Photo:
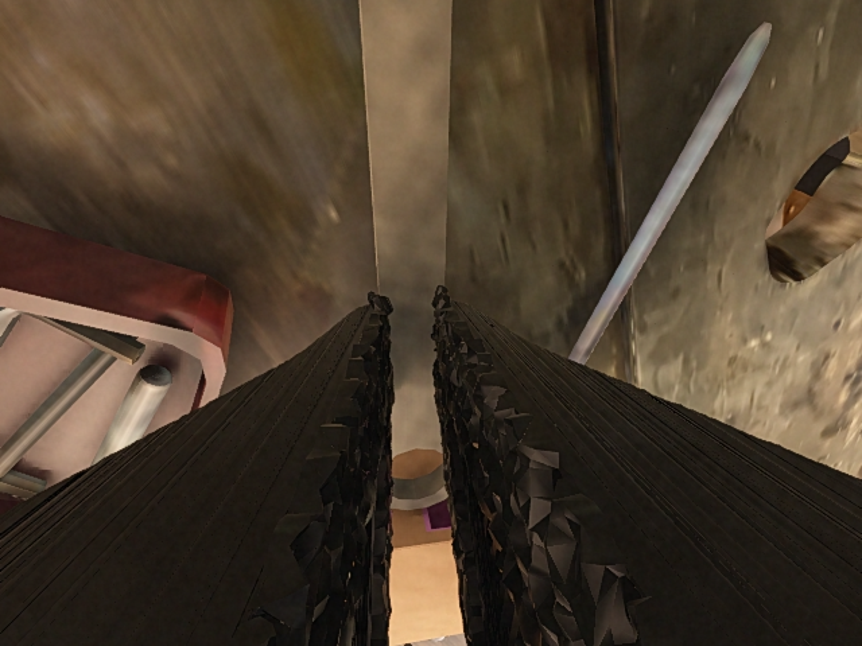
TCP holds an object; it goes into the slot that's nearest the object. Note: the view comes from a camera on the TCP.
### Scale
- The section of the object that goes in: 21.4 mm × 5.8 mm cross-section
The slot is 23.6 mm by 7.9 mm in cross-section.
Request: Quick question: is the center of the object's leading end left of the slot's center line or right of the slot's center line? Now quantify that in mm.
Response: 14.5 mm left
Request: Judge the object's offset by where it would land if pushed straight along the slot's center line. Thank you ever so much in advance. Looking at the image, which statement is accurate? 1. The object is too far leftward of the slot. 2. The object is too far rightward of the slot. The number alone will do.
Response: 1
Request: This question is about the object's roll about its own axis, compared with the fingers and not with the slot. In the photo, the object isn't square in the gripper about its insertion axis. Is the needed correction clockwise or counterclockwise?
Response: Clockwise
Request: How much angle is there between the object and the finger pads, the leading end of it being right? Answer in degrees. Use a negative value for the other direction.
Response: -1
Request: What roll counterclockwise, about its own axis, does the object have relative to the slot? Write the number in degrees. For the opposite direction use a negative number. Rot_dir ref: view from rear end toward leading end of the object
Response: -1
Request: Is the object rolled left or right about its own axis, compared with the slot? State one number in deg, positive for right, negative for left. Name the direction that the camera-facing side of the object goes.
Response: -1
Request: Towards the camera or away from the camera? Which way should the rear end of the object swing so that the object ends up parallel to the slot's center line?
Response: Towards
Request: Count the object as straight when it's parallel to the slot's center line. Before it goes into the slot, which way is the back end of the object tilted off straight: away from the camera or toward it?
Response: The back end is tilted 3° away from the camera.
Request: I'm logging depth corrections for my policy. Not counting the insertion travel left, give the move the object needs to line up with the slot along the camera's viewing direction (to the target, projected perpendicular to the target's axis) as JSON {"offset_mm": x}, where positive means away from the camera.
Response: {"offset_mm": 2.6}
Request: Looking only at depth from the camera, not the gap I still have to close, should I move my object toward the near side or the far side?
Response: Toward the far side.
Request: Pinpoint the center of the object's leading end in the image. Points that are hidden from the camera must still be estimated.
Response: [415, 498]
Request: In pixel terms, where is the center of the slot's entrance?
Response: [478, 506]
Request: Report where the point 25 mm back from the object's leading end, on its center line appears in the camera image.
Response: [413, 414]
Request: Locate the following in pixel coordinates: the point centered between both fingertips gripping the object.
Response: [412, 328]
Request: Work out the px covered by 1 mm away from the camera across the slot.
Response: 3.8
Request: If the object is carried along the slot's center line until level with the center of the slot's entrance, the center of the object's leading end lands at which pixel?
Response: [414, 505]
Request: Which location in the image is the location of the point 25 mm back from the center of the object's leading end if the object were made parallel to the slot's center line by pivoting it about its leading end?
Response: [421, 421]
